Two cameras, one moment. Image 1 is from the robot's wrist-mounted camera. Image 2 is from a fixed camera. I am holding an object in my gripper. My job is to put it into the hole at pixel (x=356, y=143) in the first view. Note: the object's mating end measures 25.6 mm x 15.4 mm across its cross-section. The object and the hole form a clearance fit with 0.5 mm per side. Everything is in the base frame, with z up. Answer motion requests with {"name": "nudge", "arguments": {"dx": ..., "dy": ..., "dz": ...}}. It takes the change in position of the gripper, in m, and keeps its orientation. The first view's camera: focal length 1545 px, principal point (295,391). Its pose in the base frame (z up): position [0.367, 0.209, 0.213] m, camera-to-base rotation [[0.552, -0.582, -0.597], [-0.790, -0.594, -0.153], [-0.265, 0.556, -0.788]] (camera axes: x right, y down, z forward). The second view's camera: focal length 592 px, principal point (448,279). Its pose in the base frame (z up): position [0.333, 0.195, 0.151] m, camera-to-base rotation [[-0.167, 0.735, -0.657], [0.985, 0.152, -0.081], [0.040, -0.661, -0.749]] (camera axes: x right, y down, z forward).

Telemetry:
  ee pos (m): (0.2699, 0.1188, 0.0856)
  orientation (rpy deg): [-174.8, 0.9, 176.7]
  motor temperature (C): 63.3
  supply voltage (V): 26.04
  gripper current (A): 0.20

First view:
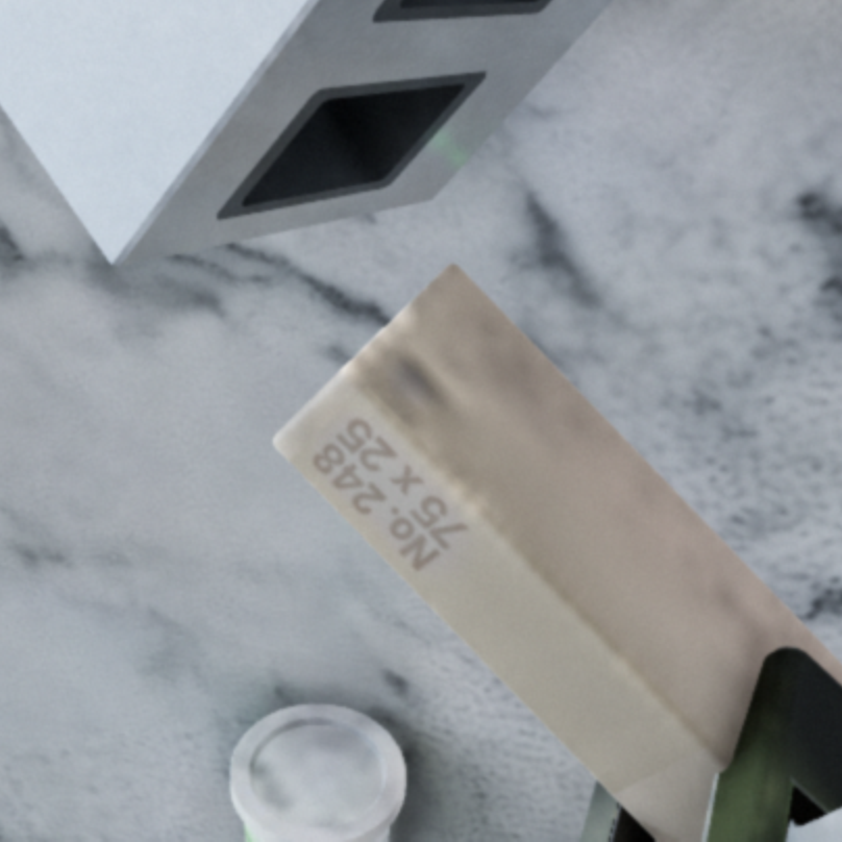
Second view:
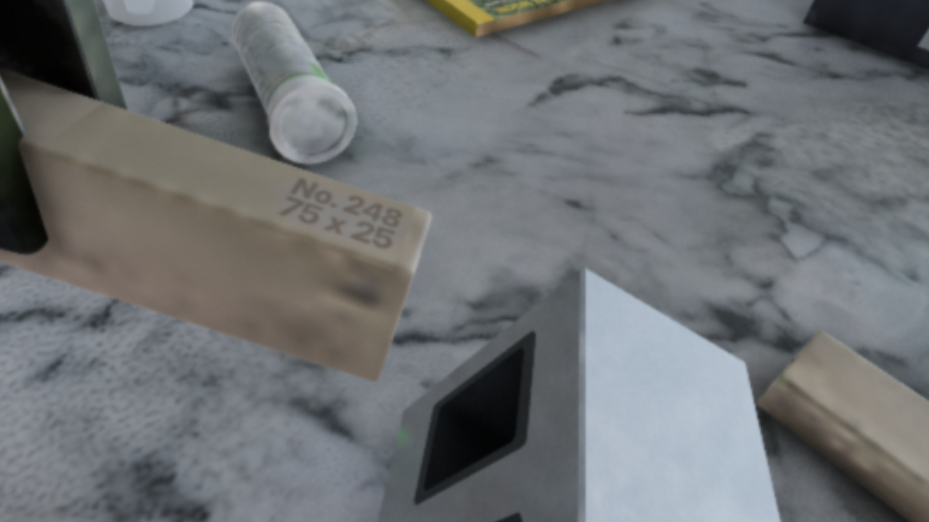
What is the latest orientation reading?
[-174.8, 0.9, 176.7]

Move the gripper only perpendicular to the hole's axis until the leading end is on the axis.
{"name": "nudge", "arguments": {"dx": 0.0104, "dy": -0.0035, "dz": -0.0063}}
